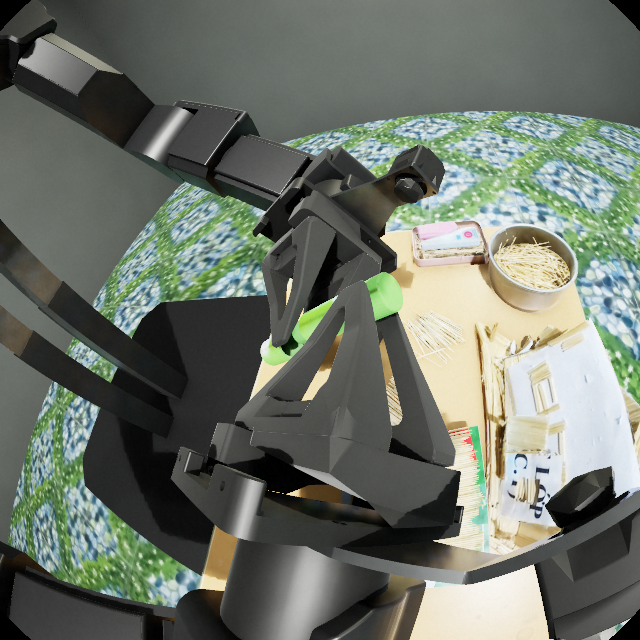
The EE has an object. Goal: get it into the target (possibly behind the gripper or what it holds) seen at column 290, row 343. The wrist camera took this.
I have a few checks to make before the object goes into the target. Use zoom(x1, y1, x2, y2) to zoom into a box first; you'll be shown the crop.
zoom(240, 290, 340, 390)
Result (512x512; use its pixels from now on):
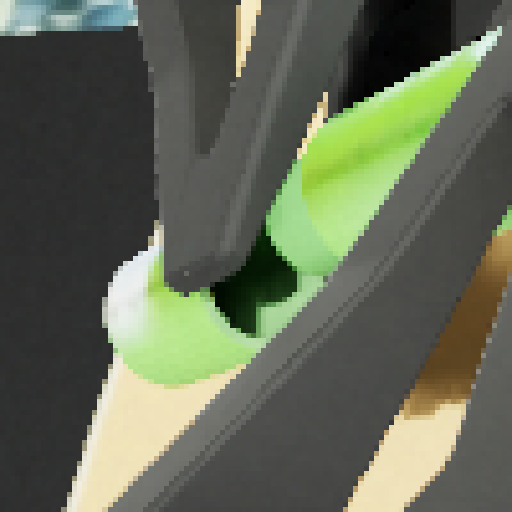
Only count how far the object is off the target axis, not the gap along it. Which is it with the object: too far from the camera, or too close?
Too far from the camera, 2.2 mm.
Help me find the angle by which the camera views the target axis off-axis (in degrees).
36°
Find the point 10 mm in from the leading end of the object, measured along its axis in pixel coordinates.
(367,194)
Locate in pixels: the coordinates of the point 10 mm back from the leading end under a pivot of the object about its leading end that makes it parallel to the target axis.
(366,193)
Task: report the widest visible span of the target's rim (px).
131 px
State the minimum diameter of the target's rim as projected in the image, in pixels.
105 px
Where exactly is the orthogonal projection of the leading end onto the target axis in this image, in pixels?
(315,251)
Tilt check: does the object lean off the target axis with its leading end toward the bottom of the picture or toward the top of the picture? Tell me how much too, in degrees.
Up, 1°
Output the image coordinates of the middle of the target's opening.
(260,276)
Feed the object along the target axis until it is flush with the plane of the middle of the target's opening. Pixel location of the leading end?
(261,244)
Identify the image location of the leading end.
(316,217)
